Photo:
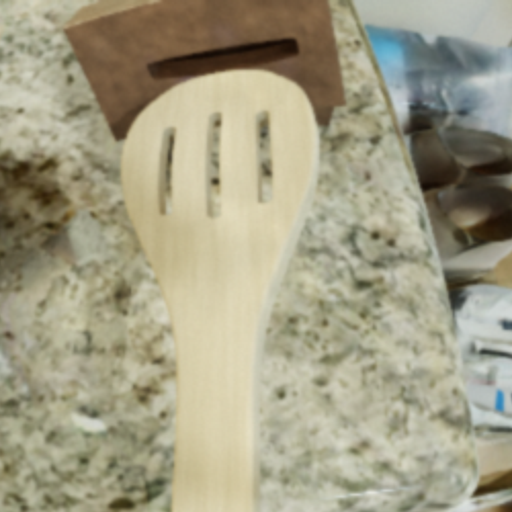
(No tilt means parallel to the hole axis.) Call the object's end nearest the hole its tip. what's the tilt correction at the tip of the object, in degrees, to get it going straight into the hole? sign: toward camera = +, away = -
-11°
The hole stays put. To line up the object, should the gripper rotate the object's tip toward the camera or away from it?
Rotate the tip 11° away from the camera.
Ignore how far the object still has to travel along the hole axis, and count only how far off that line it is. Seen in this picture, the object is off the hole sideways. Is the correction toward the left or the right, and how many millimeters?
Toward the left, 1 mm
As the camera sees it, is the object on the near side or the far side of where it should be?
the near side
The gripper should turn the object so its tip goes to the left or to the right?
So the tip goes to the right.
